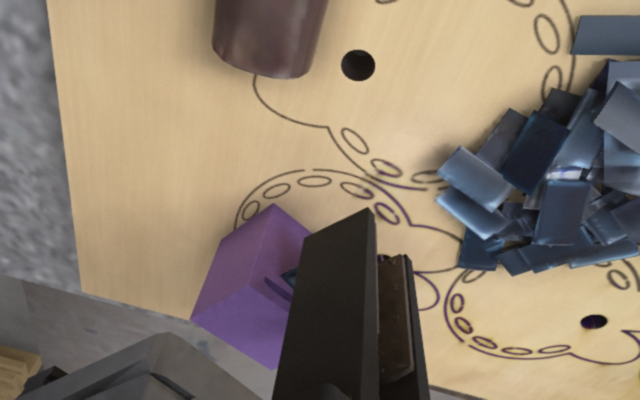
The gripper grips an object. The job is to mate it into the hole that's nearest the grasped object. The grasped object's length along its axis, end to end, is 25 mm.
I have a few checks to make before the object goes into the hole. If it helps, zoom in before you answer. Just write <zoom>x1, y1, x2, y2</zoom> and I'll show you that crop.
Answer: <zoom>230, 250, 330, 350</zoom>
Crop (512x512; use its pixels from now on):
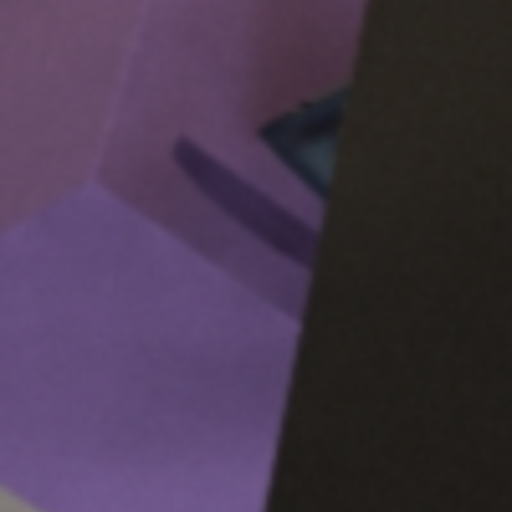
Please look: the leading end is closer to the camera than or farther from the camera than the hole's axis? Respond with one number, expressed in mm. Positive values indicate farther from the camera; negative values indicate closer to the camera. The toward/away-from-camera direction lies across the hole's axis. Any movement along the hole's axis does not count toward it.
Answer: 5.2
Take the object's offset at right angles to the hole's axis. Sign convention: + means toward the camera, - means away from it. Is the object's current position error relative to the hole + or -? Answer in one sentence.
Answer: The error is -.
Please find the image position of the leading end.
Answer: (327, 198)
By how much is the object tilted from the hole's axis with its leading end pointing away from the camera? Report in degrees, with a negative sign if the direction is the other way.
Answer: -13
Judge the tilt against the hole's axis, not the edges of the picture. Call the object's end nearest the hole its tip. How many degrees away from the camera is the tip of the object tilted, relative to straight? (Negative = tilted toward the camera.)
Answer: -13°
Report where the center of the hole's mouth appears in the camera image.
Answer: (269, 221)
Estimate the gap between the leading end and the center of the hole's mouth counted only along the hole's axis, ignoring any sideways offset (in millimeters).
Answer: 1.2
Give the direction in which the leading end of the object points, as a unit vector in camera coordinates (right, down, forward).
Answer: [-0.80, 0.48, 0.35]
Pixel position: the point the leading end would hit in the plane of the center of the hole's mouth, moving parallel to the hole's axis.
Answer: (316, 204)
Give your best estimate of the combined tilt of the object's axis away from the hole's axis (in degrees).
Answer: 13
